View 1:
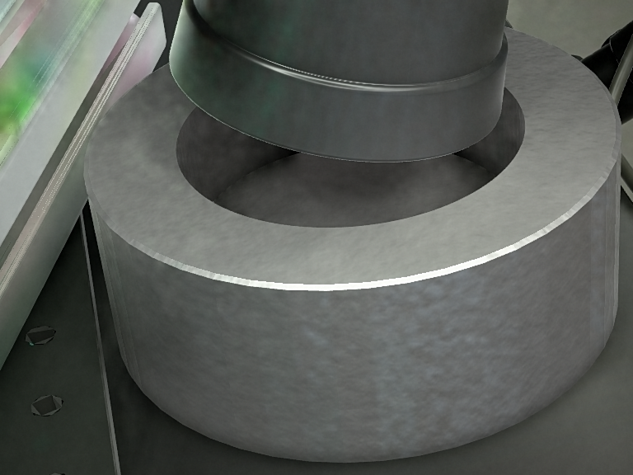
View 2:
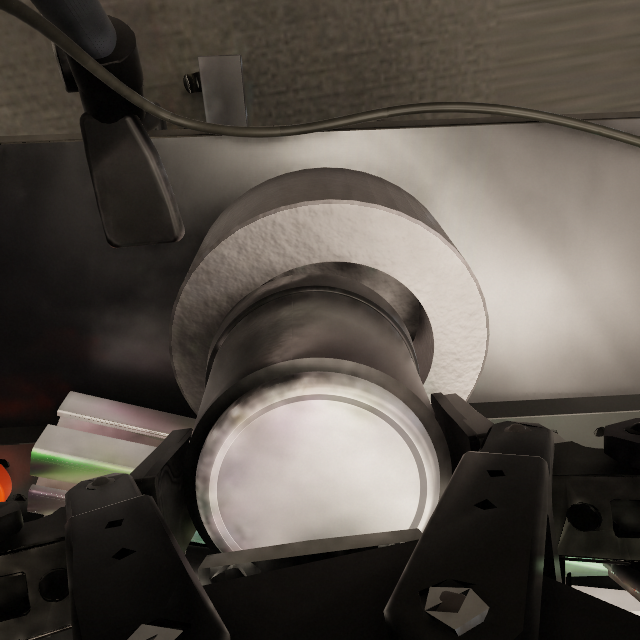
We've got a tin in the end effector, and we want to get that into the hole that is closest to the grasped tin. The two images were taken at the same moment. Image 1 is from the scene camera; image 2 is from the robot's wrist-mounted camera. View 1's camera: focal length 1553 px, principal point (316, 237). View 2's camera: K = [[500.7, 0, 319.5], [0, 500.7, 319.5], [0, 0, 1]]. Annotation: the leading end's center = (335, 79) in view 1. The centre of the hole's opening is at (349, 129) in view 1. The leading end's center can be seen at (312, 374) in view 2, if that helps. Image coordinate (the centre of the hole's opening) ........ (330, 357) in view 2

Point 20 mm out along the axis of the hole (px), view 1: (342, 49)
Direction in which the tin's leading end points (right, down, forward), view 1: [-0.15, 0.84, 0.52]
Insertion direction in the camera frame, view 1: [0.09, 0.82, 0.56]
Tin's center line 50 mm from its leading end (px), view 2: (313, 444)
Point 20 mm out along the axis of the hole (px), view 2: (332, 389)
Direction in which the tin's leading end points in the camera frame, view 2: [-0.02, -0.26, 0.96]
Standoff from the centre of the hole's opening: 9.2 mm
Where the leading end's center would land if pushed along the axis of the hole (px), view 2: (311, 360)
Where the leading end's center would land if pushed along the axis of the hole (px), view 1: (339, 115)

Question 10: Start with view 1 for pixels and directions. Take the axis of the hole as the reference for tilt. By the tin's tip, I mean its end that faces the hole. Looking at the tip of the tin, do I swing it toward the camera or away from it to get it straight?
Away

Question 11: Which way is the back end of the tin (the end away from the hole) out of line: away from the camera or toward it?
Away from the camera

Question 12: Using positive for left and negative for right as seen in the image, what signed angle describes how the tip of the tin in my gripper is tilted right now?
14°

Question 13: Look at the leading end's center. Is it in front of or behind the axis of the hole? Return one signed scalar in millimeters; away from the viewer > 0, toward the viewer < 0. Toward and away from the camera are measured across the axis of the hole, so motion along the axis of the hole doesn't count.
6.8

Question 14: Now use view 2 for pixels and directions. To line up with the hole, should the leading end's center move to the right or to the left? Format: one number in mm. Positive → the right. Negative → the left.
7.0
